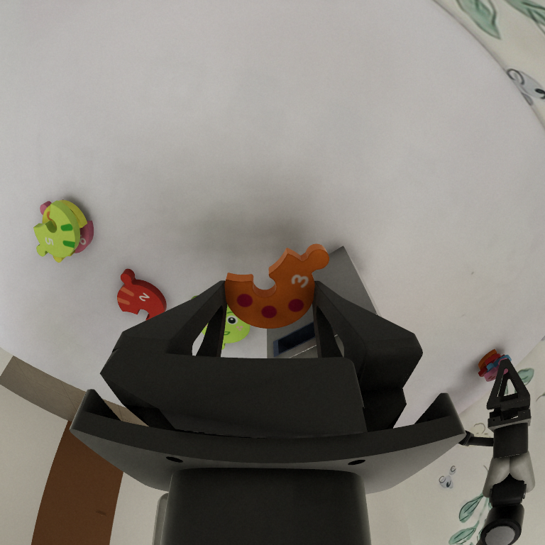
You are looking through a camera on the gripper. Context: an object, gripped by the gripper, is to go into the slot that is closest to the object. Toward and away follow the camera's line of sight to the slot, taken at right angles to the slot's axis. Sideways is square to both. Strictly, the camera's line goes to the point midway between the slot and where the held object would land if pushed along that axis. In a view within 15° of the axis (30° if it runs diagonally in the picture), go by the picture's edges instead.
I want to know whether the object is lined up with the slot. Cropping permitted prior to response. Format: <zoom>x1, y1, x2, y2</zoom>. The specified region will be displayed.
<zoom>230, 240, 370, 380</zoom>
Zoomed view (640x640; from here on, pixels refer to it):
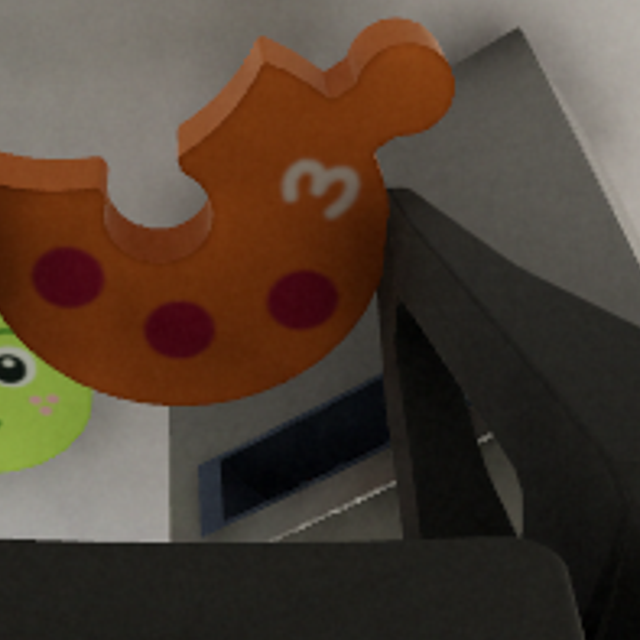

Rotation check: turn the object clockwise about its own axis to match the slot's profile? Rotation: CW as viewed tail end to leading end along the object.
yes

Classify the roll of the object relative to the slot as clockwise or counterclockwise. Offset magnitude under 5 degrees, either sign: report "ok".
ok

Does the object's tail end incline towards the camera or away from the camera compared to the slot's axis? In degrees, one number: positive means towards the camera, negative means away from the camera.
-5

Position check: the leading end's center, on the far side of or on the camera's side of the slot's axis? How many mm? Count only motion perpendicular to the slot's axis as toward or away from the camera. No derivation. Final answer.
0.1 mm to the camera's side

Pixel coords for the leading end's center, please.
(293, 358)

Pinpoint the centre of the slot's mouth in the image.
(357, 423)

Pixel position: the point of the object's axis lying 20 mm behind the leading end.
(203, 251)

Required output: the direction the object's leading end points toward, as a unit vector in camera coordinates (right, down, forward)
[0.58, 0.72, 0.38]

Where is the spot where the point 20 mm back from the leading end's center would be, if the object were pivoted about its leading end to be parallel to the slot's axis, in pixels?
(202, 262)

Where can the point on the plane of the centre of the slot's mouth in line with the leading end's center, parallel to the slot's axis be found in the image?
(356, 425)
